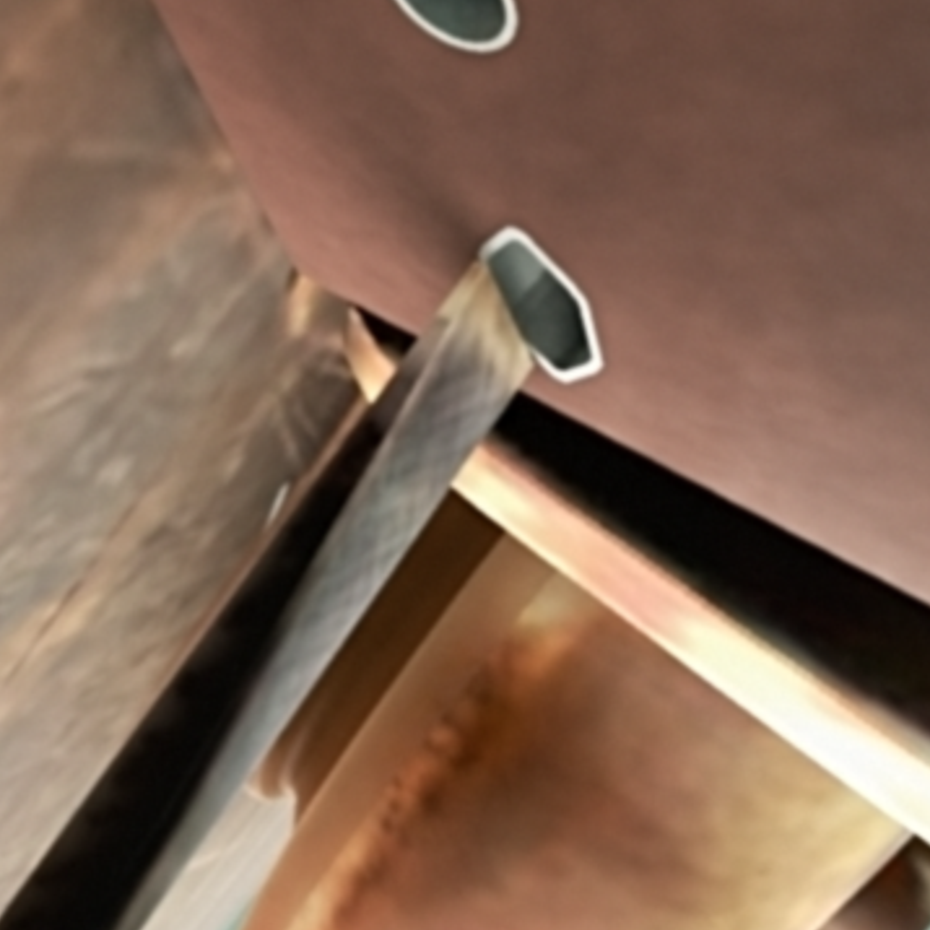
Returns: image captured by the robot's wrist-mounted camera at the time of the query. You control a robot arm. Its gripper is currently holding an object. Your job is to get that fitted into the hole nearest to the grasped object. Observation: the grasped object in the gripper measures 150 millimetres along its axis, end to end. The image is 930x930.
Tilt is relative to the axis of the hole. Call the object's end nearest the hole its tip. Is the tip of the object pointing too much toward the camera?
Yes

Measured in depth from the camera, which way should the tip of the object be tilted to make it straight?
Away from the camera

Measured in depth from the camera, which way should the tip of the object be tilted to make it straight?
Away from the camera

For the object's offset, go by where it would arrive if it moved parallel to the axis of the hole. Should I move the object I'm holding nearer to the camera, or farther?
I should move it nearer.

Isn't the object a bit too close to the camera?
No

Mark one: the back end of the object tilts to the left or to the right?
right

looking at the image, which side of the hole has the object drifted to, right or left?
left

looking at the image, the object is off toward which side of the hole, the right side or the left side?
the left side
